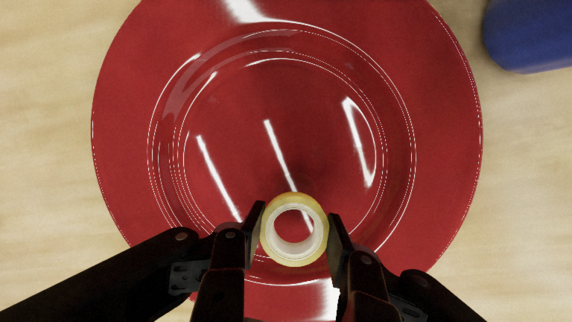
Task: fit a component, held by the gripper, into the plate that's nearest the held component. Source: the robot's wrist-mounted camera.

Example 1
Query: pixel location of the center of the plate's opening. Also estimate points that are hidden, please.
(274, 176)
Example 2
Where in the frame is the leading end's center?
(293, 223)
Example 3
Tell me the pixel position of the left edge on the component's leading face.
(262, 217)
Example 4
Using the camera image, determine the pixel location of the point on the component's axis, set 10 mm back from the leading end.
(293, 228)
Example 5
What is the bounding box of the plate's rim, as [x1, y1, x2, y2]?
[139, 11, 423, 291]
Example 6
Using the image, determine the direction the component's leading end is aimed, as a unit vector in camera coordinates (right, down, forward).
[0.03, -0.02, 1.00]
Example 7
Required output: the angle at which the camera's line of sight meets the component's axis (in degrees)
21°
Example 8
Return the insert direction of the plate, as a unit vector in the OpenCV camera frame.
[0.07, -0.21, 0.98]
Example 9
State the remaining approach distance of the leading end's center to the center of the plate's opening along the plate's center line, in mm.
6 mm
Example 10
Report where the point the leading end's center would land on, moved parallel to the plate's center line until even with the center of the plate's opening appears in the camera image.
(293, 218)
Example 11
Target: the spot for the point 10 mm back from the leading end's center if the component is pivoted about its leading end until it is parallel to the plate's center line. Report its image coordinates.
(293, 231)
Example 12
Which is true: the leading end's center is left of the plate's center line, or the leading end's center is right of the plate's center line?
right
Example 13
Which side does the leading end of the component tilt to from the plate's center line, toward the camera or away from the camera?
away
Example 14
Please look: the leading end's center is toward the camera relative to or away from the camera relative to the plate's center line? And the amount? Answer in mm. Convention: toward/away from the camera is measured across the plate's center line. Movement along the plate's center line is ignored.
away, 30 mm
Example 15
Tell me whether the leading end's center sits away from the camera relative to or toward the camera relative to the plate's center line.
away
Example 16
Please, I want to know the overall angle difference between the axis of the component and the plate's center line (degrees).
11°
